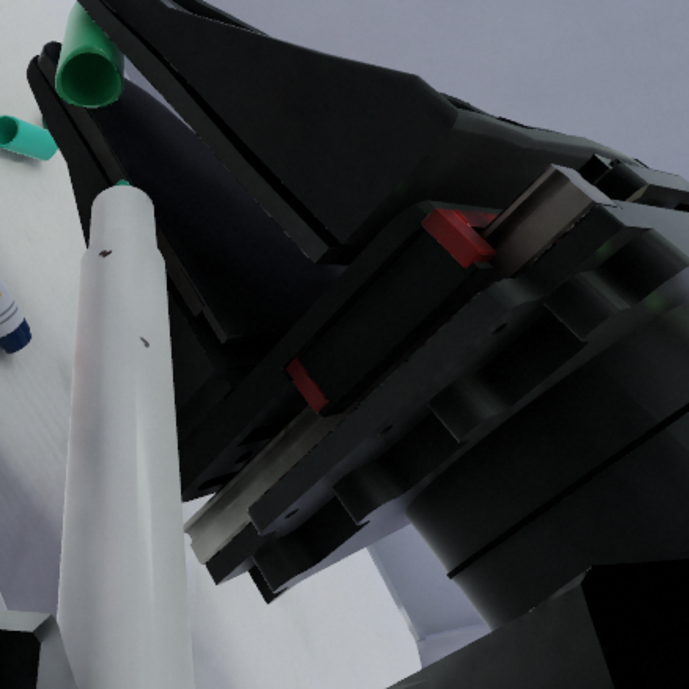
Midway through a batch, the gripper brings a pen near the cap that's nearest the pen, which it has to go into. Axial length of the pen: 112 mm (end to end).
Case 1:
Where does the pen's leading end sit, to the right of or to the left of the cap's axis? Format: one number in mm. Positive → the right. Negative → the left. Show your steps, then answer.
Leading end at [122, 182], cap at [89, 79]
Gap along the axis ≈ 19.4 mm
Pushed straight in, it lands at [123, 125]
Its miss has a component of 36.2 px to the right
Scale that way ≈ 5.63 px/mm
Offset = 36.2 / 5.63 = 6.4 mm
So: +6.4
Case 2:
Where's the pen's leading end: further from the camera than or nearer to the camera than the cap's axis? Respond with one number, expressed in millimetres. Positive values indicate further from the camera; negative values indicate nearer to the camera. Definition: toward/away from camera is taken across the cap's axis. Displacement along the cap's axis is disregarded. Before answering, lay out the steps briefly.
Leading end at [122, 182], cap at [89, 79]
Gap along the axis ≈ 19.4 mm
Pushed straight in, it lands at [123, 125]
Its miss has a component of 43.1 px further from the camera
Scale that way ≈ 5.08 px/mm
Offset = 43.1 / 5.08 = 8.5 mm
So: +8.5
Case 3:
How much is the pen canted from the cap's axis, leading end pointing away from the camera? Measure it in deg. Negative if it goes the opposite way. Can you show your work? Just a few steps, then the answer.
Leading end at [122, 182]
50 mm back along its center line: [123, 469]
If it were straight, that would be at [119, 444]
The difference has a component of 25.7 px further from the camera
At about 6.32 px/mm, that's 25.7 / 6.32 = 4.1 mm
Its back end leans asin(4.1 / 50) = 5° that way, so its leading end points nearer to the camera
So: -5
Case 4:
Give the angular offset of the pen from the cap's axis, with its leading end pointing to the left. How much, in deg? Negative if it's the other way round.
+1
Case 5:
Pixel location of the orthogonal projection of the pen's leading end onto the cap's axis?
[83, 132]
